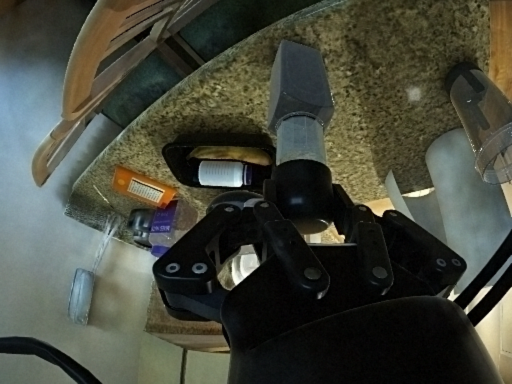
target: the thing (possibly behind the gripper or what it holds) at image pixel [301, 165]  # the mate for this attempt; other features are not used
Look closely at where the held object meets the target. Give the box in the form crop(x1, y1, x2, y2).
crop(260, 140, 370, 250)
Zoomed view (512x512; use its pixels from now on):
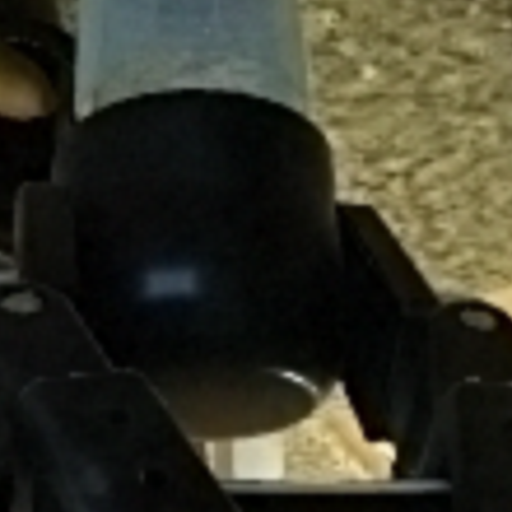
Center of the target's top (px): (193, 120)
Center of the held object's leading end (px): (193, 168)
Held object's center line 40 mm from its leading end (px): (193, 401)
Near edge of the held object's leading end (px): (191, 88)
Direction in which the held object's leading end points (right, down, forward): [0.08, -0.89, 0.44]
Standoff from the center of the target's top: 10.1 mm
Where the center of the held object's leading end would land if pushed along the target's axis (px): (192, 119)
